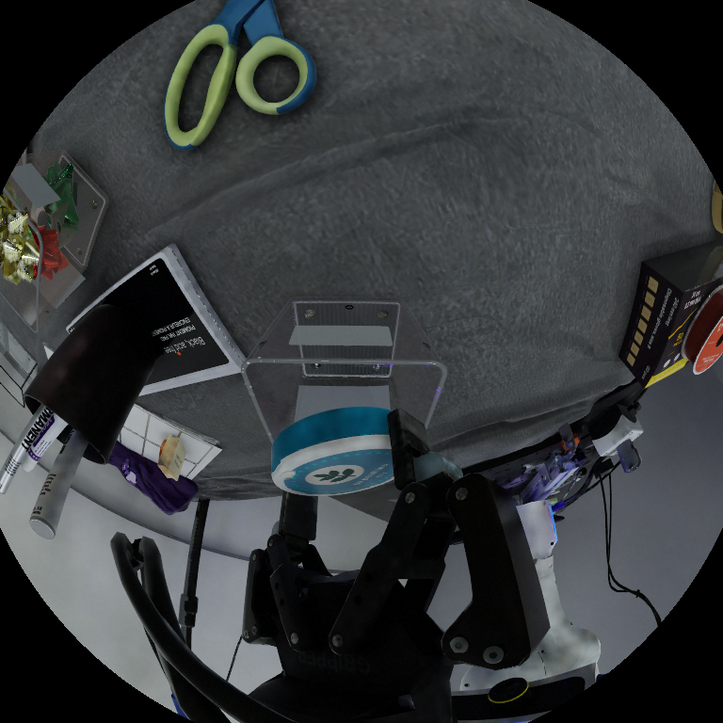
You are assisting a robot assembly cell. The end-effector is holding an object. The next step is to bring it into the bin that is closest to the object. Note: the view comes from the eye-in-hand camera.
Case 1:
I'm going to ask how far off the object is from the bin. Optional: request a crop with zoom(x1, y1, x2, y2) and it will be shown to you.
zoom(170, 210, 550, 590)
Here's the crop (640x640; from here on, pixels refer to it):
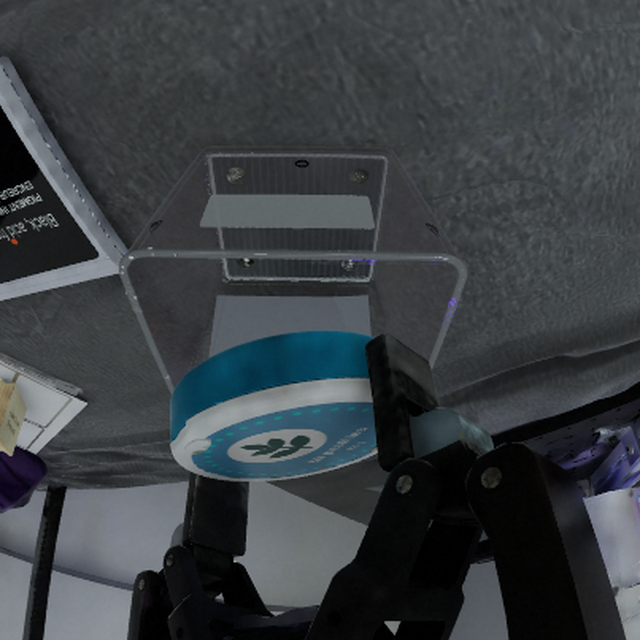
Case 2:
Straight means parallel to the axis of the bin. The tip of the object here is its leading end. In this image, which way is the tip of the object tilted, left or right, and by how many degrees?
Left, 11.5 degrees
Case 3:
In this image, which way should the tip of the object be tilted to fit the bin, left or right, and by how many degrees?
Right, 11.5 degrees
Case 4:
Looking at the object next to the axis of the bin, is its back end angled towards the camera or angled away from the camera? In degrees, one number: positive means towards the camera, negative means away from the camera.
-4.1
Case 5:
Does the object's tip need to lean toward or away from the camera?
It needs to lean away from the camera.
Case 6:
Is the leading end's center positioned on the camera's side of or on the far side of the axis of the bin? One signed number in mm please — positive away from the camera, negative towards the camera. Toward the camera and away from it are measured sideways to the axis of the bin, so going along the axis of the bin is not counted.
0
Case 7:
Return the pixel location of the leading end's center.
(289, 389)
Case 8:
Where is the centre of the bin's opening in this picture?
(293, 360)
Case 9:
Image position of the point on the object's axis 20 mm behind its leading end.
(300, 446)
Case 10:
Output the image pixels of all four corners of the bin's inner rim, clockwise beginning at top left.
(118, 257), (466, 261), (407, 419), (185, 416)
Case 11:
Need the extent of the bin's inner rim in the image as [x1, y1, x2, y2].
[118, 257, 466, 419]
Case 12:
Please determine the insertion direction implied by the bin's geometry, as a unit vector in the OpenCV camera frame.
[-0.01, -0.69, 0.72]
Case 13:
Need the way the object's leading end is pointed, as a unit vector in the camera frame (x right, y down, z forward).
[-0.21, -0.73, 0.65]
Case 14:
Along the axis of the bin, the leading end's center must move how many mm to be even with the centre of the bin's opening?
12 mm
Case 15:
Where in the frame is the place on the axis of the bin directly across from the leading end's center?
(292, 390)
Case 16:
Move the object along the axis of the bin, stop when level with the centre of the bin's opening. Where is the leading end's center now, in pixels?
(290, 359)
